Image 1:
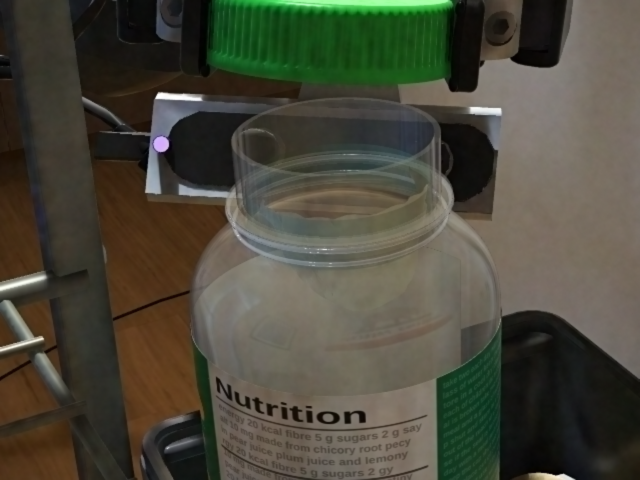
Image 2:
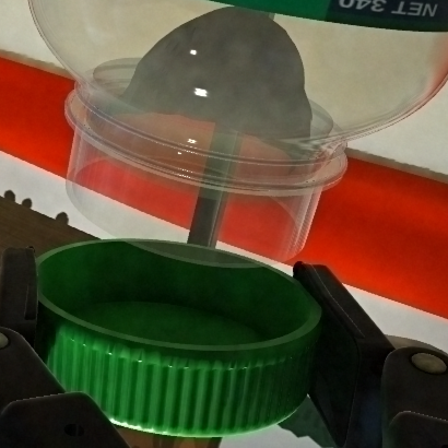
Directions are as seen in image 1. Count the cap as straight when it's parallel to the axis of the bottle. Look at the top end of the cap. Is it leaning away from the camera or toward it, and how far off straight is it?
Away from the camera, 10.9 degrees
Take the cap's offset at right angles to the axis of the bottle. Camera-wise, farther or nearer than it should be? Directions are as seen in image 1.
Farther
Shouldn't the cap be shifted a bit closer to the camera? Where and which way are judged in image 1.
Yes
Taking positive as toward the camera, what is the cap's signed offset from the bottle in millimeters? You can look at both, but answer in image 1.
-9 mm
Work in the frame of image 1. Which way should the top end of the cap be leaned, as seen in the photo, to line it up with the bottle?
Left
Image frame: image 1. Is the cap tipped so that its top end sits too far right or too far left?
right
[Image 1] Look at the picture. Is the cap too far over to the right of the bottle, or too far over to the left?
left
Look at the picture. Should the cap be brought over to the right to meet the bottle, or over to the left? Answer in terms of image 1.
right
